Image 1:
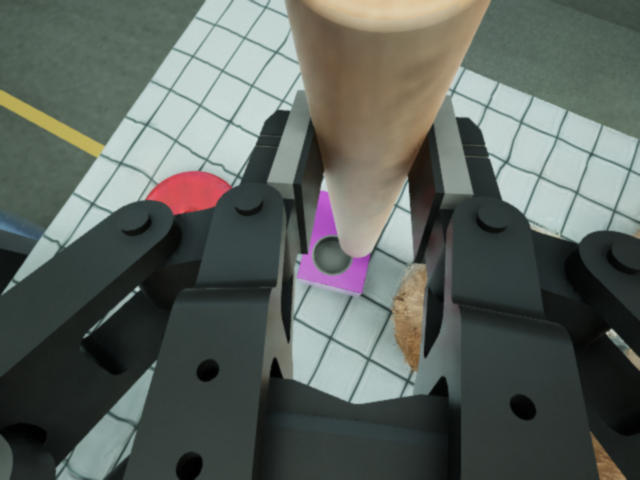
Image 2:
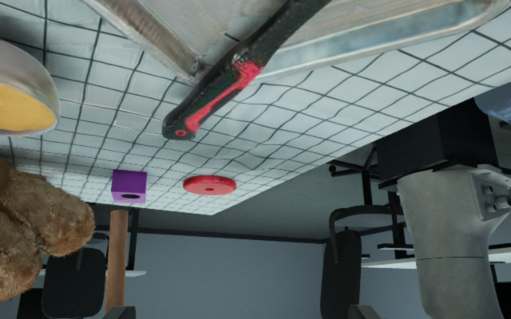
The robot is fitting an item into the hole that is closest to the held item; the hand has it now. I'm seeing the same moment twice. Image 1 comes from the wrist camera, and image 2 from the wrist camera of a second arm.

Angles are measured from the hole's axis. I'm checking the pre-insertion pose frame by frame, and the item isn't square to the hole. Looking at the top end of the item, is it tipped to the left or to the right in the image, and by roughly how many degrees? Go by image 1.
To the left, about 5°
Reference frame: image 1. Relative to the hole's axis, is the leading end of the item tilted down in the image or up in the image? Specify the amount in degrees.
4° up
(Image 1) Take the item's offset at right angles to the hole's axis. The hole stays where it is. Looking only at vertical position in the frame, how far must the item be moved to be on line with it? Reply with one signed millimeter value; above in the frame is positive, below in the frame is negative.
-6.9 mm
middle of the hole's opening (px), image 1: (332, 254)
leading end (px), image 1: (357, 239)
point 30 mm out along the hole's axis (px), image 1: (333, 247)
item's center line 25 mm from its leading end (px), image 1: (357, 234)
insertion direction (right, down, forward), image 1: [0.00, 0.23, 0.97]
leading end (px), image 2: (119, 211)
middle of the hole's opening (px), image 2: (130, 196)
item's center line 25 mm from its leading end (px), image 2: (118, 226)
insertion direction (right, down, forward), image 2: [0.00, -0.94, 0.33]
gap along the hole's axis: 0.0253 m
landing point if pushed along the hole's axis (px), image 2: (121, 197)
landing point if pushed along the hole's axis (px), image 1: (354, 246)
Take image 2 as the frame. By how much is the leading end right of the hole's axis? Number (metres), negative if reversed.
-0.0153
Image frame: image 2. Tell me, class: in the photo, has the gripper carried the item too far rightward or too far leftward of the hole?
It has carried it too far leftward.
